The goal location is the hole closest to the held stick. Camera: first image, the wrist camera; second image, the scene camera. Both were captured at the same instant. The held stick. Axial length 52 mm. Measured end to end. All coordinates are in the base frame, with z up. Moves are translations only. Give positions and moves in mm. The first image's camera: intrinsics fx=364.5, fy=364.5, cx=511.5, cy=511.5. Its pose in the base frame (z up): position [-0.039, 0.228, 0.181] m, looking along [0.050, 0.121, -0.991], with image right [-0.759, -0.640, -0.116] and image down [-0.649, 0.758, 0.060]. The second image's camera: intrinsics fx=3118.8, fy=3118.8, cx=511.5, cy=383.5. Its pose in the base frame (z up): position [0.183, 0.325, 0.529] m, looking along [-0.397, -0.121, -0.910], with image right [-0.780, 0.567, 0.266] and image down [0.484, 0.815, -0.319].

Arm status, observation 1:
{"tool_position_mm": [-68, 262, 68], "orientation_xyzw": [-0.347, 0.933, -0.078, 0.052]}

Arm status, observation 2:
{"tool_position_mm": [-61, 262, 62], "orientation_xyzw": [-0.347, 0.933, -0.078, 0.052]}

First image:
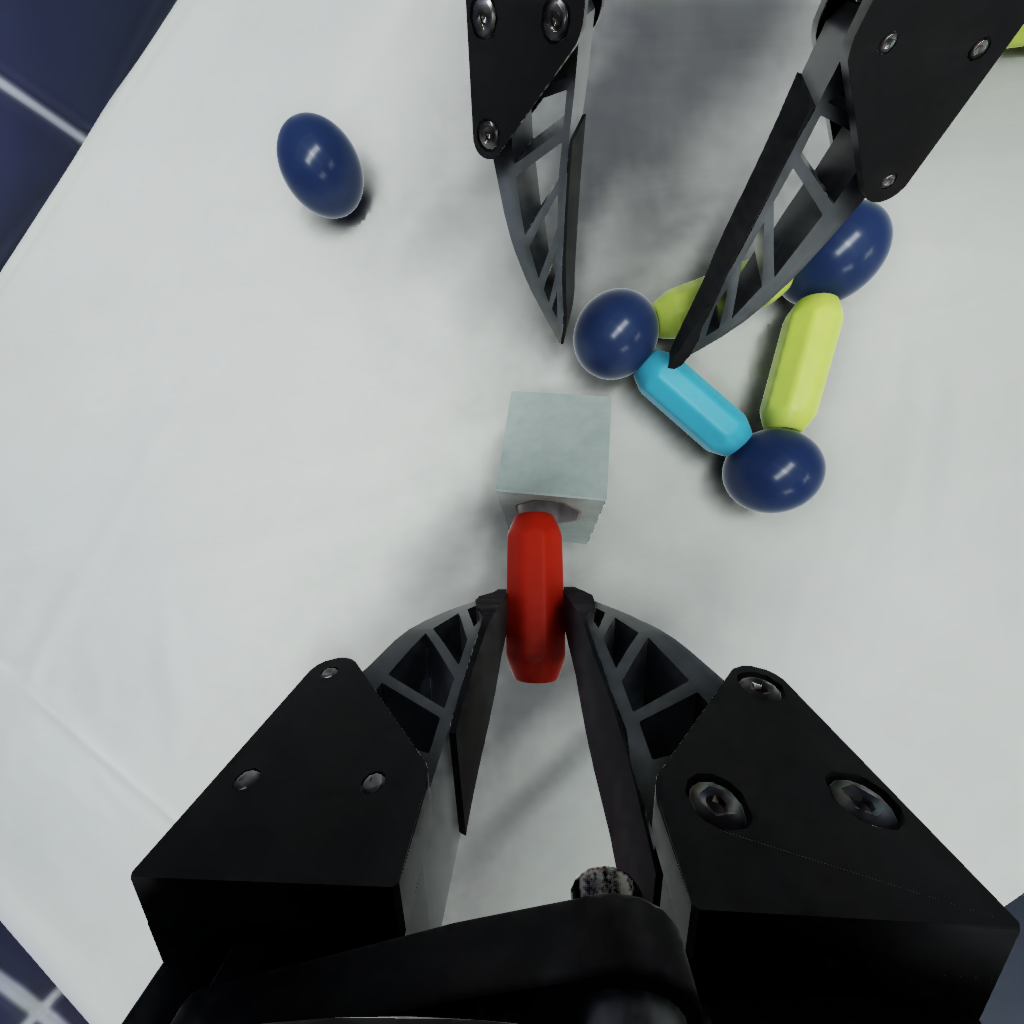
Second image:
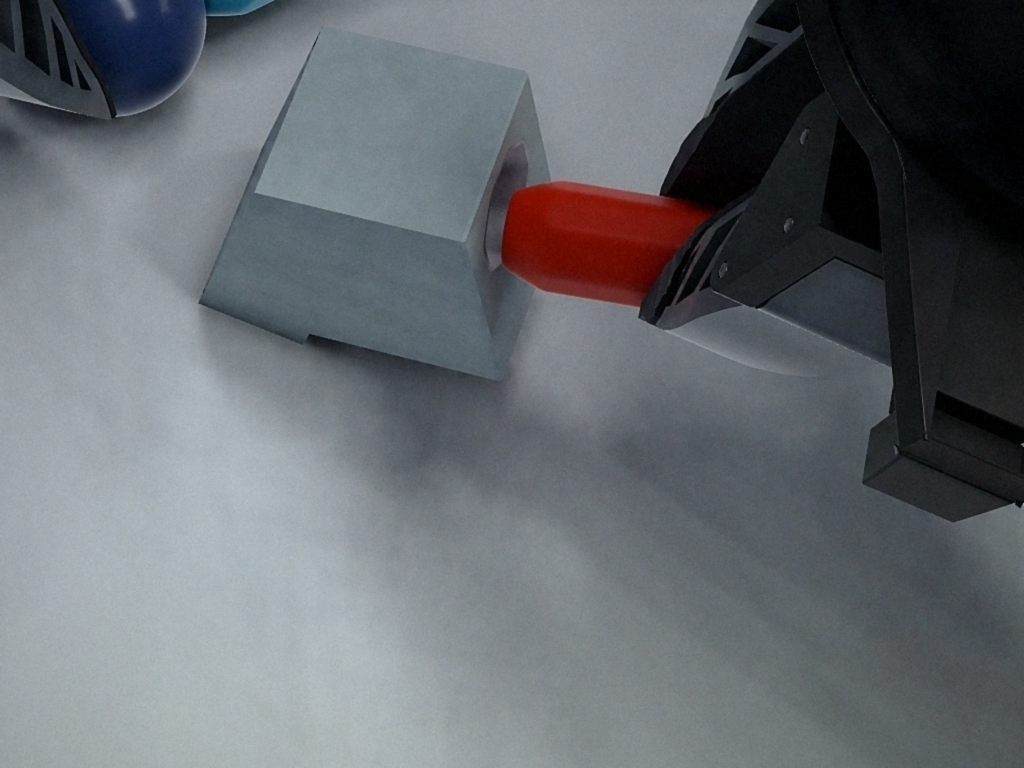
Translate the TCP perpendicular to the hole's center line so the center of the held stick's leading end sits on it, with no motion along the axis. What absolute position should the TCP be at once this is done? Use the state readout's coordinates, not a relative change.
[-65, 260, 62]
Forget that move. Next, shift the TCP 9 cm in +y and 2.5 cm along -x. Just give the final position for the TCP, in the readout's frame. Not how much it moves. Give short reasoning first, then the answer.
Now at [-61, 262, 62]
Move by [-25, 90, 0]
x: -61 - 25 = -86
y: 262 + 90 = 352
z: 62 + 0 = 62
=> [-86, 352, 62]
